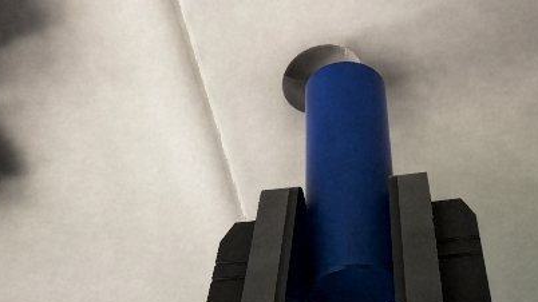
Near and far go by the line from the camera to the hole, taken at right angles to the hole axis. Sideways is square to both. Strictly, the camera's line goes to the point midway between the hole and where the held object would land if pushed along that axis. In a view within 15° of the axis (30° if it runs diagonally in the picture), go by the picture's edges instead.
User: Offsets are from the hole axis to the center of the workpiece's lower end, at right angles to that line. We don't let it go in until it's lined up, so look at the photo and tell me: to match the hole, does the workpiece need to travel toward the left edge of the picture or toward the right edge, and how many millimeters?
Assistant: Toward the left edge, 3 mm

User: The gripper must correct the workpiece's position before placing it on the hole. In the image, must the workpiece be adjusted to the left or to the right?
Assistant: To the left

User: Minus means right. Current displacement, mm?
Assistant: -3 mm

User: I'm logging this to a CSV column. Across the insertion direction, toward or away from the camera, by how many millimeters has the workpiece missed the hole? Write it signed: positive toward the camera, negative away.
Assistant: 1

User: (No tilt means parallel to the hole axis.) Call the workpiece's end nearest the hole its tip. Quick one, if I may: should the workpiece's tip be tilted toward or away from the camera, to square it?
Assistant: Away

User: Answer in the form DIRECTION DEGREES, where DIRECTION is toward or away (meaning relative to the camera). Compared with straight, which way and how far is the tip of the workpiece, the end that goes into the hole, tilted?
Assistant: toward 6

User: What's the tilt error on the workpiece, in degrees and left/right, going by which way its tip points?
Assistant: 15° right

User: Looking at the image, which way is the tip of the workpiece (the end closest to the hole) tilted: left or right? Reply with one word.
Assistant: right
